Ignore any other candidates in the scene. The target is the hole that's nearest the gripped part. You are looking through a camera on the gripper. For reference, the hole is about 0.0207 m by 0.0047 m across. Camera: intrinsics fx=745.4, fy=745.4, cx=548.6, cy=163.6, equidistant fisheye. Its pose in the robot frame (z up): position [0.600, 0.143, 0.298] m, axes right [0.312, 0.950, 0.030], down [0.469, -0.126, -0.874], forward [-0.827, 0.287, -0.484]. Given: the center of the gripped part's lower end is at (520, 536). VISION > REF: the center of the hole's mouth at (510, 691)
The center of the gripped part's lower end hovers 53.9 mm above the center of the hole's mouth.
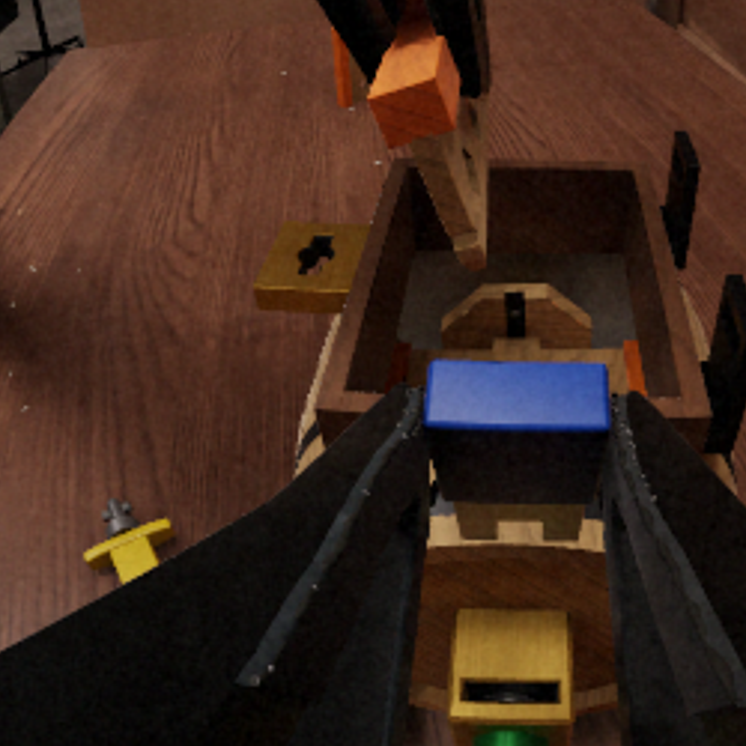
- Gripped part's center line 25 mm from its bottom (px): (518, 480)
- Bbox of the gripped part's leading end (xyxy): [465, 527, 574, 544]
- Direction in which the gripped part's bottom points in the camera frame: [-0.03, 0.74, 0.67]
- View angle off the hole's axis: 20 degrees
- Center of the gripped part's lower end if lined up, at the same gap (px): (507, 583)
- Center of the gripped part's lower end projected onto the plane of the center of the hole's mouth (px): (519, 654)
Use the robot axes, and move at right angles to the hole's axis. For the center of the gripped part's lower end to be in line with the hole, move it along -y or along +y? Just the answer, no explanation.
-y
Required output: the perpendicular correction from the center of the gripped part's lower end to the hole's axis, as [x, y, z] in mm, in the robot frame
[8.7, -4.7, 0.0]
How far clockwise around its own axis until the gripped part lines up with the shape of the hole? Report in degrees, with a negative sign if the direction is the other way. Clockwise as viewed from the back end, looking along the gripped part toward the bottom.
0
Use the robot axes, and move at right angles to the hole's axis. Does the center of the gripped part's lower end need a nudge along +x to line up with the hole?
Yes
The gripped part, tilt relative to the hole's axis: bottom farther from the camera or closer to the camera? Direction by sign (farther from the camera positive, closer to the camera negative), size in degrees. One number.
13
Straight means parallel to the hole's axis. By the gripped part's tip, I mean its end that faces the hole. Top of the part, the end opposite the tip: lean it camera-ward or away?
Away
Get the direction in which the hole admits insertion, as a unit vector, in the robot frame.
[0.00, 0.00, -1.00]
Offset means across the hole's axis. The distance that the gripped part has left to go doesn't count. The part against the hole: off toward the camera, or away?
away
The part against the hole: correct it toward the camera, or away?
toward the camera
